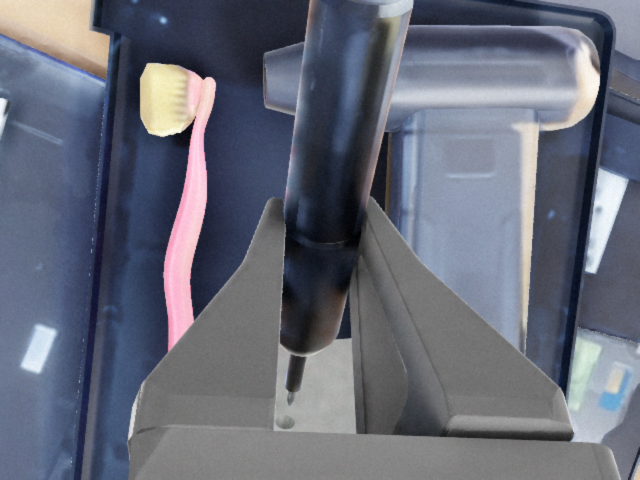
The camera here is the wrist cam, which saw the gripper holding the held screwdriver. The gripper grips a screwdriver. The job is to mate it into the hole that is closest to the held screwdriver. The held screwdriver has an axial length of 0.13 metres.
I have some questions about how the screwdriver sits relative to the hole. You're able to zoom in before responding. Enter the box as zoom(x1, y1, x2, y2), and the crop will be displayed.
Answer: zoom(200, 320, 320, 440)
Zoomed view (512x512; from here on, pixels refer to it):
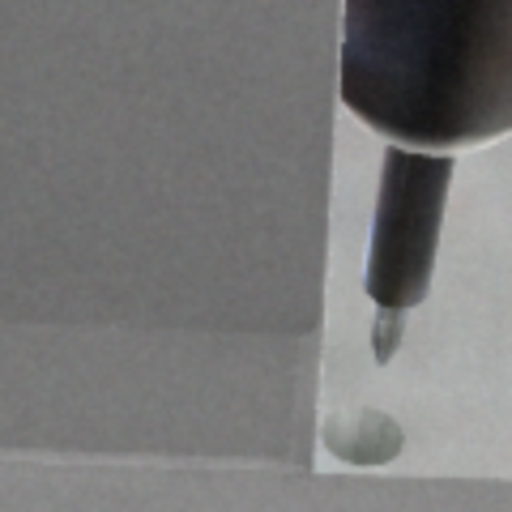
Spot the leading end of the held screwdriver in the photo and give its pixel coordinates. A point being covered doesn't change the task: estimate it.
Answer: (382, 361)
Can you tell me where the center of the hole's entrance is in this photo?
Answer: (362, 435)
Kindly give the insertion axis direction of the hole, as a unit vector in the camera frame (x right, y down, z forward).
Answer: [-0.15, 0.86, 0.48]
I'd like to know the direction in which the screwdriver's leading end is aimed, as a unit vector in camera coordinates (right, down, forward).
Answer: [-0.13, 0.72, 0.68]
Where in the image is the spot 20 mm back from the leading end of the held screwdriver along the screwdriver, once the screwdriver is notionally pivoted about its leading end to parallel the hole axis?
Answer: (422, 138)
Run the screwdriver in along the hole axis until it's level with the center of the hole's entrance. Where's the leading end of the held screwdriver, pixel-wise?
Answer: (372, 417)
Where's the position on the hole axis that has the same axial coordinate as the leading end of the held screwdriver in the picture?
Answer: (372, 379)
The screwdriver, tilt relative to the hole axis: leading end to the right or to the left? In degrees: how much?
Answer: 0.0°
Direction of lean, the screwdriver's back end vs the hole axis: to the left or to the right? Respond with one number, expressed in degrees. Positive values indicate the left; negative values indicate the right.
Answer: 0.0
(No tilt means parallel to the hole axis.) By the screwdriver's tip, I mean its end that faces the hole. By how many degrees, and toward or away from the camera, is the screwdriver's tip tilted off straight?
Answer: 13.8 degrees, away from the camera.
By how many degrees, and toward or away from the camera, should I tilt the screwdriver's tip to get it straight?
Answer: 13.8 degrees, toward the camera.
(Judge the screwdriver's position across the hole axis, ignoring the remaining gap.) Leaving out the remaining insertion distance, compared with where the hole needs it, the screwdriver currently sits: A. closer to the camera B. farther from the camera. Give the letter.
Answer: B
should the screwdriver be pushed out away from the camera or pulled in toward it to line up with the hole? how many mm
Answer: pulled in toward the camera, 2.0 mm
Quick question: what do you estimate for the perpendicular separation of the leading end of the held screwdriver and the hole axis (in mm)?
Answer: 2.0 mm
